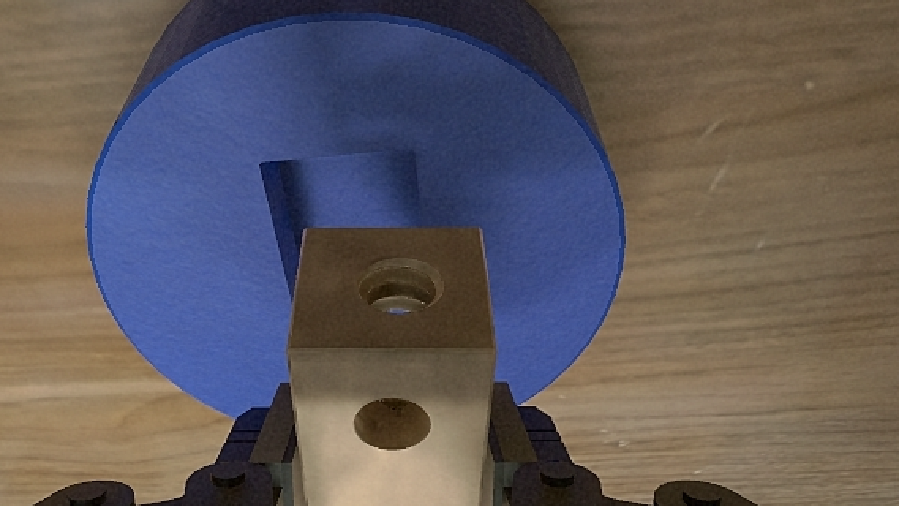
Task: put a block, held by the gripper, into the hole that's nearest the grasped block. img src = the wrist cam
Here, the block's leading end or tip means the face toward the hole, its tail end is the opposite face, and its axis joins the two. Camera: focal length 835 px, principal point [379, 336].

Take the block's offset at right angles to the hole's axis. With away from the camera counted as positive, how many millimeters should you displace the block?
10 mm

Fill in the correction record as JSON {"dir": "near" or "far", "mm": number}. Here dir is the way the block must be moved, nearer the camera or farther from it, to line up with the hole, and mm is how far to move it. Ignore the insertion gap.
{"dir": "far", "mm": 10}

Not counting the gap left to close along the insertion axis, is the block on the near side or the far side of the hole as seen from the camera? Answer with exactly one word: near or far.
near

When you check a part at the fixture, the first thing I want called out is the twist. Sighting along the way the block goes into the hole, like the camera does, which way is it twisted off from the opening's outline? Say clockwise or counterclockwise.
clockwise

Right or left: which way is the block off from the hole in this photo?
It's off to the right.

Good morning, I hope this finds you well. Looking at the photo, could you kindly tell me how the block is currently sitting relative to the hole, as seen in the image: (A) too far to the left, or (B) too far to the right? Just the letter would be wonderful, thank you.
B

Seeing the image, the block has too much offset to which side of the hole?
The right
